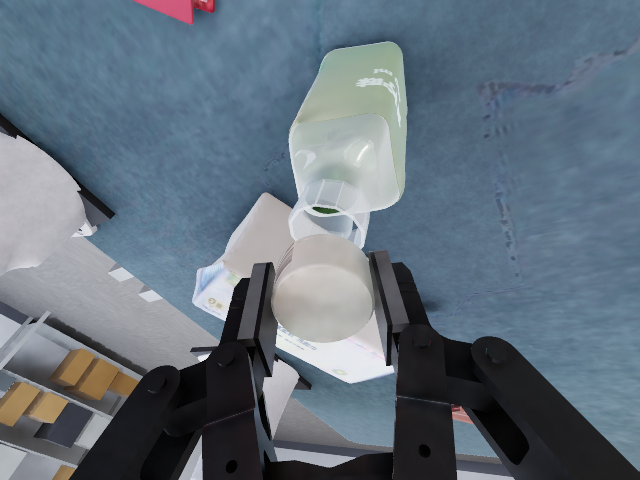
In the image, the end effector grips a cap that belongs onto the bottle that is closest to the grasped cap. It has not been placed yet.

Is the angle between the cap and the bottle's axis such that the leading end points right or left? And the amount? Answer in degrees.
8.6° left

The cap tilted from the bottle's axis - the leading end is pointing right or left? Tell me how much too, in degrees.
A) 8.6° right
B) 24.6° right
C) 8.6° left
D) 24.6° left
C

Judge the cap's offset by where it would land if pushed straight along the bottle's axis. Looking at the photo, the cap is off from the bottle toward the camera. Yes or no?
No

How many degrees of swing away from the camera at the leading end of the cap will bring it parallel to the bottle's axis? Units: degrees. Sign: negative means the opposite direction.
-19.4
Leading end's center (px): [323, 274]
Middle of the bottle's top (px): [326, 234]
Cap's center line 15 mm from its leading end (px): [322, 298]
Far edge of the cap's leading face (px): [314, 310]
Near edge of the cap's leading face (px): [333, 234]
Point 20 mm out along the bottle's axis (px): [314, 270]
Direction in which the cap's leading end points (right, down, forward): [0.02, -0.50, 0.87]
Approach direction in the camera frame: [0.24, -0.71, 0.66]
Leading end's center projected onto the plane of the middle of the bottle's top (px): [330, 249]
